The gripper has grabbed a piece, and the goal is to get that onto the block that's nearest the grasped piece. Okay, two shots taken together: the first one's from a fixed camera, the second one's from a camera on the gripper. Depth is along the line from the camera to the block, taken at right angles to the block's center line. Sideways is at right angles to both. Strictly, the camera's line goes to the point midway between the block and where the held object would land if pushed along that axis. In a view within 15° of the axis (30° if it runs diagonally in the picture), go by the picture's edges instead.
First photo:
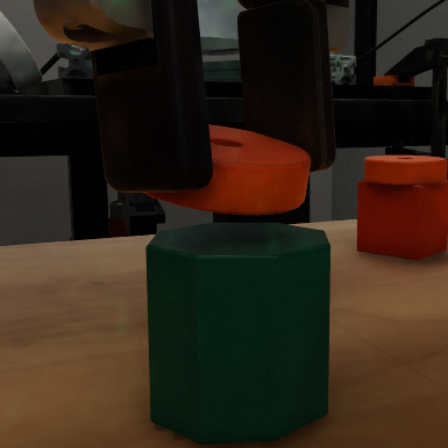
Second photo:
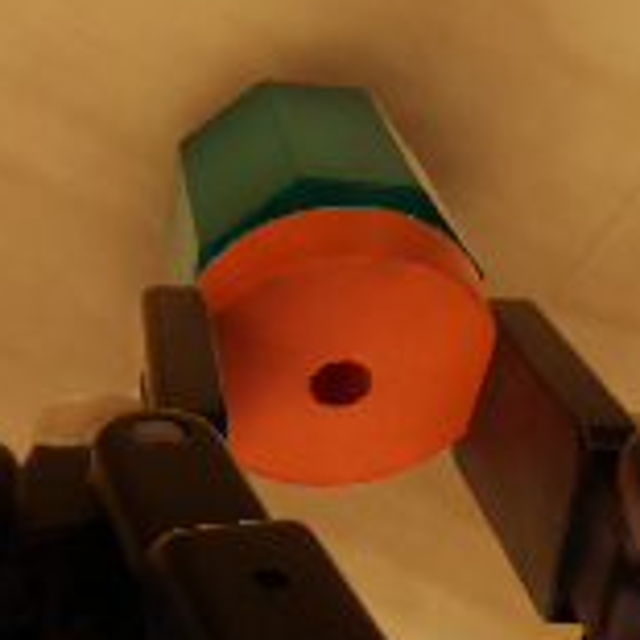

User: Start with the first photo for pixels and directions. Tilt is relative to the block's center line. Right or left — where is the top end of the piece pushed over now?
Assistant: It is pushed over to the right.
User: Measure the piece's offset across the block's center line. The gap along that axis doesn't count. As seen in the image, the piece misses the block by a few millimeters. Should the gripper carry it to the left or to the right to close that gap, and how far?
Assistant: To the right, 4.6 mm
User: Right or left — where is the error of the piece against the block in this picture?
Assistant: Left
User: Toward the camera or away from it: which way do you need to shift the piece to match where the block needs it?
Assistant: Toward
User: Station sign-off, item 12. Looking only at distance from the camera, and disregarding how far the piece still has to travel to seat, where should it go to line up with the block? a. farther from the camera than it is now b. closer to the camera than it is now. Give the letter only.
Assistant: b
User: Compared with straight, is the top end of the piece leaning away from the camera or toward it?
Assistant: Toward
